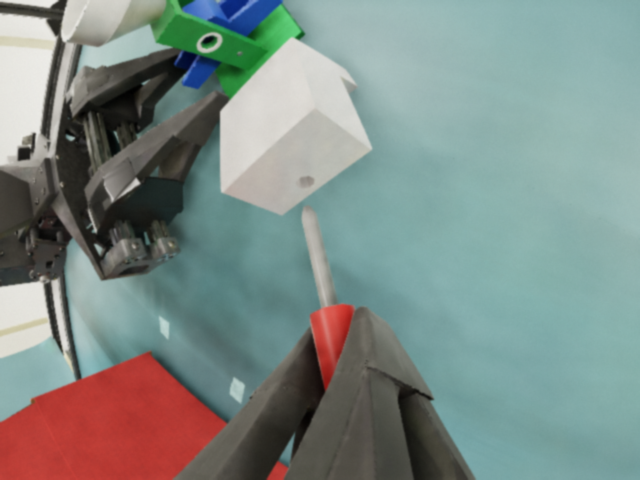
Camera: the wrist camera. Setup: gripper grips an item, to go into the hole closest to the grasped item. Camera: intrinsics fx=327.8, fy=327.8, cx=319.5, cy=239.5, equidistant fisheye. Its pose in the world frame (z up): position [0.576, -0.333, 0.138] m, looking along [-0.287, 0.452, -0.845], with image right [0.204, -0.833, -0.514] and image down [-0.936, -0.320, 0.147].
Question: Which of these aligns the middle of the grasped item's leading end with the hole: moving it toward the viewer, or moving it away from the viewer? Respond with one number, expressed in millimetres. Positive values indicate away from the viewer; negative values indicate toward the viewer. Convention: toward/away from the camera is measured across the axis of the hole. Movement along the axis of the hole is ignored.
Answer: -4.4

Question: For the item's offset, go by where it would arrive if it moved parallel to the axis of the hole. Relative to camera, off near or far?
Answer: Far

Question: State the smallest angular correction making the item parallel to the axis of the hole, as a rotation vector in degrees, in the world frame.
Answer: [0, -1, -1]

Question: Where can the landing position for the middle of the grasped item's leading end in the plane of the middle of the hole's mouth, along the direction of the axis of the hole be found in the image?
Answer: (303, 190)

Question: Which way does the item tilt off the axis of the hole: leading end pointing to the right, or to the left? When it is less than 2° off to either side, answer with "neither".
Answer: neither

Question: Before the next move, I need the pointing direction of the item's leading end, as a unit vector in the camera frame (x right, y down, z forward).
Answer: [-0.21, -0.85, 0.49]

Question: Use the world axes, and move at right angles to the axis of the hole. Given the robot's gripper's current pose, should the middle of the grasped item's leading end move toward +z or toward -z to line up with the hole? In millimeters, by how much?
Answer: 2.5 mm +z

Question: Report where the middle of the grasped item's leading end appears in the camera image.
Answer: (306, 207)

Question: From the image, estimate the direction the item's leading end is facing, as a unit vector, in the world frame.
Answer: [0.61, 0.66, -0.43]
